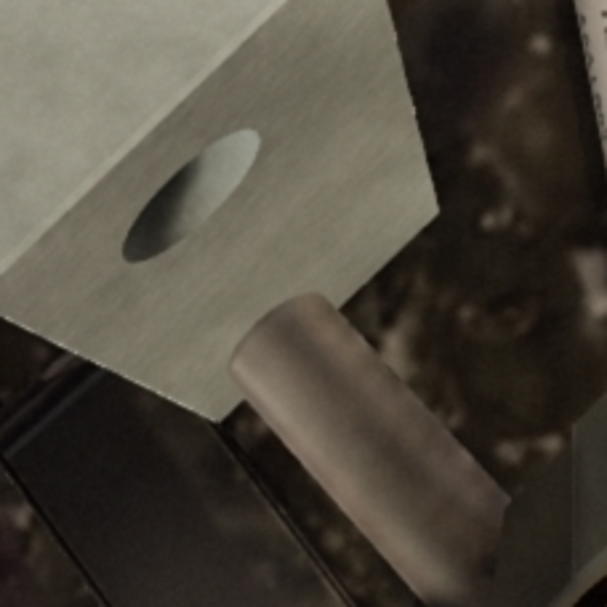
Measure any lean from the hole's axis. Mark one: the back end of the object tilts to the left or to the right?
left
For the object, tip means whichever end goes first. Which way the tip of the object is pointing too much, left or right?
It points too much to the right.
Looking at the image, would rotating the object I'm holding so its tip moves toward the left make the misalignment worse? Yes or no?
No
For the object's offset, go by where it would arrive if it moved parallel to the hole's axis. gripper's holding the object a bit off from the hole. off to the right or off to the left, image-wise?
to the left
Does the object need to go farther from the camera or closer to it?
Closer to the camera, by 3 mm.
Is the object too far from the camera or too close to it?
Too far from the camera, by 3 mm.
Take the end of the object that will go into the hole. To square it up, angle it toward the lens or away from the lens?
Toward the lens
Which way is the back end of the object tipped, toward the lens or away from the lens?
Toward the lens
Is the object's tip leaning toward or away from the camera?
It's leaning away from the camera.
